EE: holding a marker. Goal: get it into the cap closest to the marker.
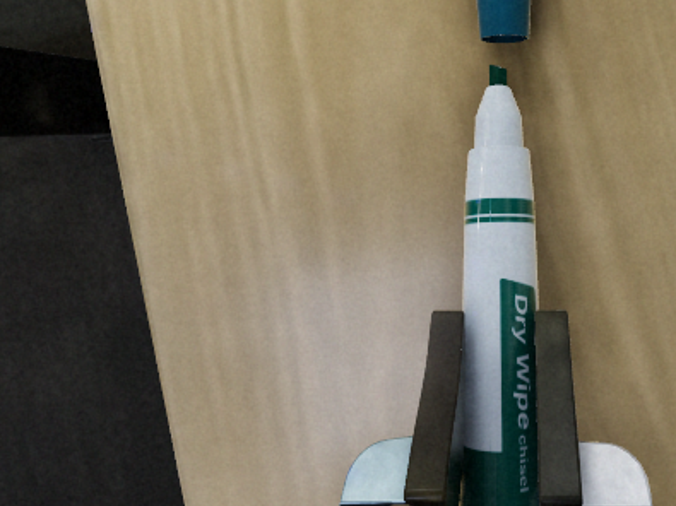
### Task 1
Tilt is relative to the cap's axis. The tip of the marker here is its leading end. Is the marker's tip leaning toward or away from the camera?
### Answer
It's leaning away from the camera.
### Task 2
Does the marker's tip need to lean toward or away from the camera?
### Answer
It needs to lean toward the camera.
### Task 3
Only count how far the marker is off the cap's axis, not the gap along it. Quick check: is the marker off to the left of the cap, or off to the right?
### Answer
It's off to the left.
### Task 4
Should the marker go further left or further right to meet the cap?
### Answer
right
